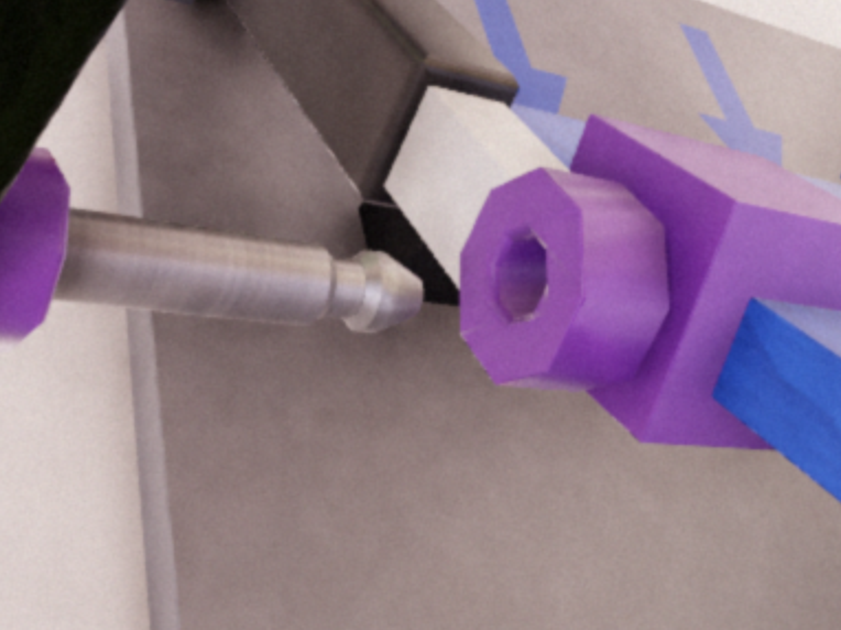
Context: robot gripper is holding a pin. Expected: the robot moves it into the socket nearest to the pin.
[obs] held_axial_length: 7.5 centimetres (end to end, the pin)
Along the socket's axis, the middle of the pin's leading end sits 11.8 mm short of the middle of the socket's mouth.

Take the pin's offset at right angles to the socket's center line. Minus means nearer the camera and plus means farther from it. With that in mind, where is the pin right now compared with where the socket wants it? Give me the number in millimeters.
+1.2 mm

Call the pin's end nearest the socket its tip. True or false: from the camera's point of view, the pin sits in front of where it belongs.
False

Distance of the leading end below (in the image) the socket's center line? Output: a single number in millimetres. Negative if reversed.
3.5

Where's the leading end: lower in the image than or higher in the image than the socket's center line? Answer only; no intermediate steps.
Lower

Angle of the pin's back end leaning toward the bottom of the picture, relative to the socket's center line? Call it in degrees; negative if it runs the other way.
-1
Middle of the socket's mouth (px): (517, 274)
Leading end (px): (414, 297)
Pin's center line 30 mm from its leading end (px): (125, 261)
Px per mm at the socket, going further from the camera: 5.5
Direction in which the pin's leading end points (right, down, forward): [0.79, 0.20, 0.58]
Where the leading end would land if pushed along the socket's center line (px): (507, 306)
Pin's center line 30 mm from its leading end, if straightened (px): (124, 269)
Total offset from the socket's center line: 3.7 mm
